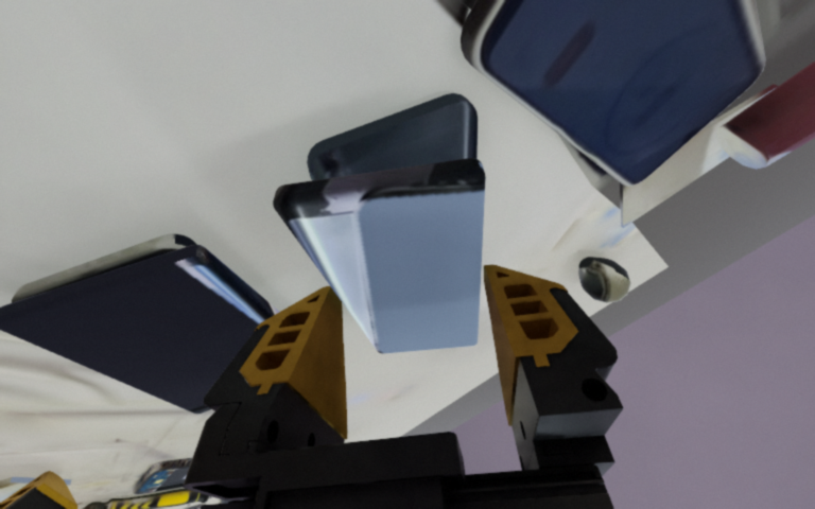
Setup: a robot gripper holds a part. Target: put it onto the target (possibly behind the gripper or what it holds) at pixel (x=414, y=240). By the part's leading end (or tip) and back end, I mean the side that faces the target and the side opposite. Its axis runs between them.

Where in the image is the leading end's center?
(405, 281)
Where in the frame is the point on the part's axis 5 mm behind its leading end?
(405, 290)
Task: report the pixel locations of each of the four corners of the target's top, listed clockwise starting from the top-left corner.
(297, 154), (480, 97), (475, 285), (376, 320)
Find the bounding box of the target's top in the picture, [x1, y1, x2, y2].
[297, 97, 480, 320]
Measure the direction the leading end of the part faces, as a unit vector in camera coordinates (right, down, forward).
[-0.05, -0.78, 0.62]
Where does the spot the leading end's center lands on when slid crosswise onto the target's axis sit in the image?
(429, 273)
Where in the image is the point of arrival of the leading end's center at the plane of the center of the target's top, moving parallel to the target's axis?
(391, 247)
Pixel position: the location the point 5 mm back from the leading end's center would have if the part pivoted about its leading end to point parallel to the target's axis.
(408, 289)
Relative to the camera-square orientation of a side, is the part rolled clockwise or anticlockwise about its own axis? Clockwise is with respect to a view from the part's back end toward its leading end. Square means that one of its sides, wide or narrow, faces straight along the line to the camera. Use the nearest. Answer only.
Anticlockwise
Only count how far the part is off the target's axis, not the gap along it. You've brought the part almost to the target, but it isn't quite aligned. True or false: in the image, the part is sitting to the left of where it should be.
True
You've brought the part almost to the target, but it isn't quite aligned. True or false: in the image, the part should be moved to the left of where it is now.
False
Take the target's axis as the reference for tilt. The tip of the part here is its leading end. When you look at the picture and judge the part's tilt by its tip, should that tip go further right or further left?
The tip should go further left.
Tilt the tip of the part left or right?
Left
